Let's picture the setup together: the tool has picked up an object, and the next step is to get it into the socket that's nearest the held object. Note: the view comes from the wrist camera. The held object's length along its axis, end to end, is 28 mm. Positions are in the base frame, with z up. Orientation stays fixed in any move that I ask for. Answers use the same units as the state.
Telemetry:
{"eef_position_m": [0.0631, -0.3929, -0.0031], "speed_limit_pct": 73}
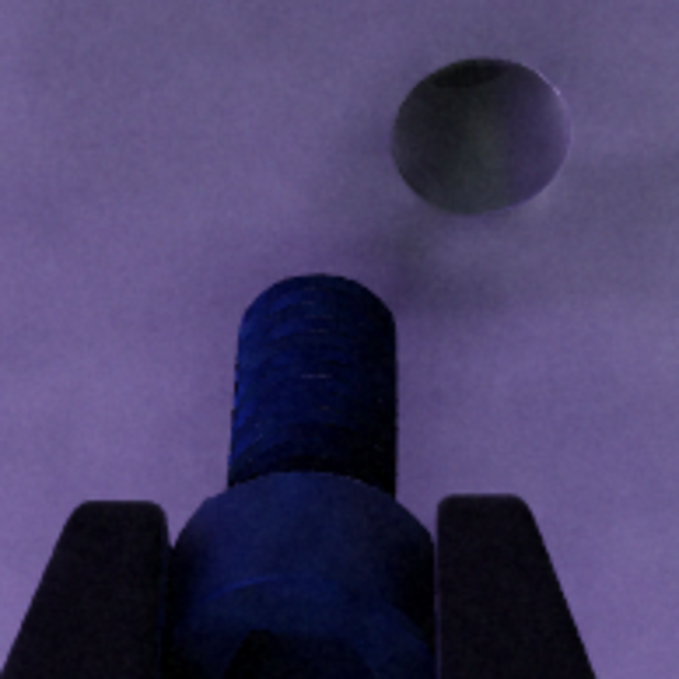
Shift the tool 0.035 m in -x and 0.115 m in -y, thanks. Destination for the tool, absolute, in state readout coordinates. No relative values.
[0.0281, -0.5079, -0.0031]
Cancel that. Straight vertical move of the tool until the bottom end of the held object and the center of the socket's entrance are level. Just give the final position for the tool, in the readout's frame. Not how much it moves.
[0.0631, -0.3929, -0.0088]
